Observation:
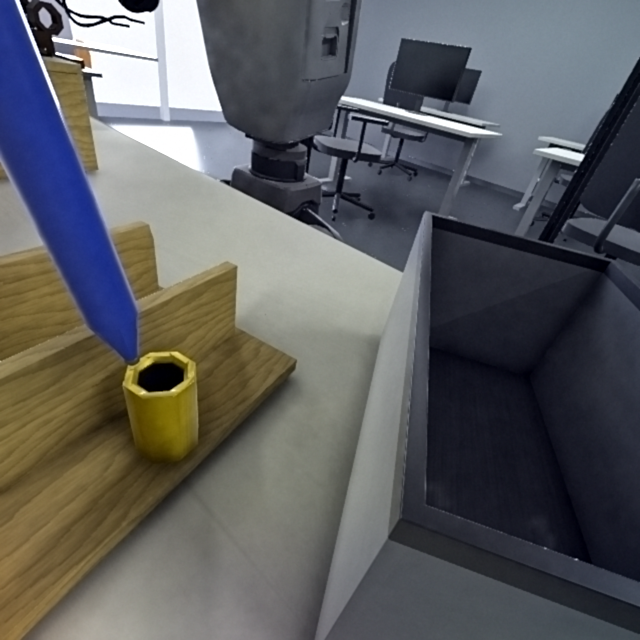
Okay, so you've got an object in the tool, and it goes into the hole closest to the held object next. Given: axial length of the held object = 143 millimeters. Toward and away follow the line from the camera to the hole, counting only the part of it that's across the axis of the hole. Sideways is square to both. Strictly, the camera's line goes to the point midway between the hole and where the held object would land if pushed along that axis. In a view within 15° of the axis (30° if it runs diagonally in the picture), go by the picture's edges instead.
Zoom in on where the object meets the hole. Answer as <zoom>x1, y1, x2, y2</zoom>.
<zoom>10, 230, 220, 440</zoom>
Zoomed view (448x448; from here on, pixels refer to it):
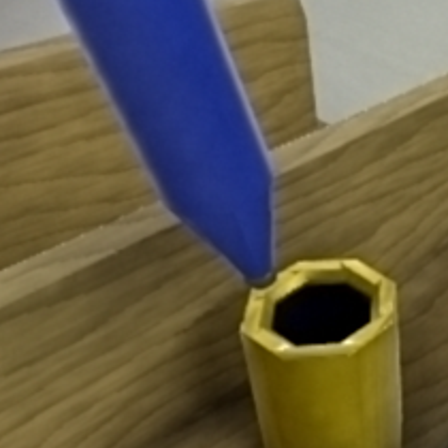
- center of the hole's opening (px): (322, 305)
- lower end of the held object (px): (265, 285)
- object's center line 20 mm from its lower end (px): (202, 146)
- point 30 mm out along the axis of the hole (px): (297, 91)
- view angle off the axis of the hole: 46°
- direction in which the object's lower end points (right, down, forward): [-0.01, 0.78, 0.63]
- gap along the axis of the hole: 4.1 mm
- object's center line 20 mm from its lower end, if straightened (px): (241, 142)

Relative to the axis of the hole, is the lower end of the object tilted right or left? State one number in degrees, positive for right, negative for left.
10
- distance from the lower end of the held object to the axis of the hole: 5.8 mm
